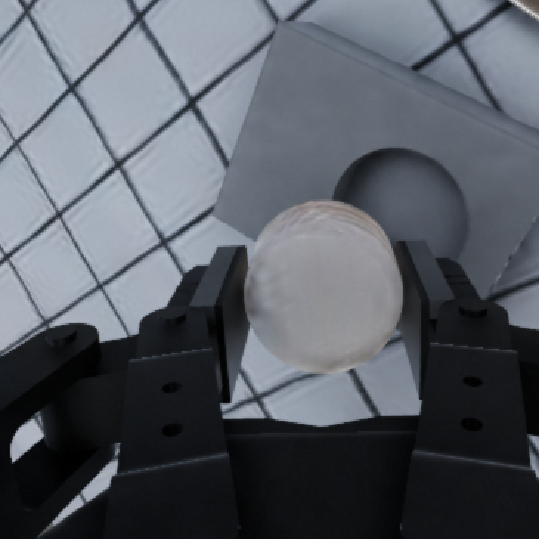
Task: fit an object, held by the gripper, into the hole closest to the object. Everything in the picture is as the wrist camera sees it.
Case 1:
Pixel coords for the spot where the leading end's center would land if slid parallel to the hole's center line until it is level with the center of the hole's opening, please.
(363, 236)

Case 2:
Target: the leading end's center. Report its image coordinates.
(322, 271)

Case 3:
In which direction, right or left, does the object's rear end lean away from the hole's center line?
Right

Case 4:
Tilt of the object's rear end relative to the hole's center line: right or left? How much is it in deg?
Right, 23.8°

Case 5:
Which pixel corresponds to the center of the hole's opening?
(396, 219)

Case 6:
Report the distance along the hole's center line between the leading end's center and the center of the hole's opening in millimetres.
31.0 mm

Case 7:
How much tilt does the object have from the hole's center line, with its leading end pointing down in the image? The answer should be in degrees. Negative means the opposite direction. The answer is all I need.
-1.2

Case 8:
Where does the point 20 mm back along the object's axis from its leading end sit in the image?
(322, 305)

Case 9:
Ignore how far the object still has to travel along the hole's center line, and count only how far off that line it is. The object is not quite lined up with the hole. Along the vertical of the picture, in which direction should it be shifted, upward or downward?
Upward

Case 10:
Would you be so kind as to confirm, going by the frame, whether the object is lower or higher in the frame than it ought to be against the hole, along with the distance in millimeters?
Lower, 6.8 mm

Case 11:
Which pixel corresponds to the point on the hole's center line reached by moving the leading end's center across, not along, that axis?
(359, 252)

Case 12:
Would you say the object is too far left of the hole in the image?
Yes

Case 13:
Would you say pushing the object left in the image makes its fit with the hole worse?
Yes
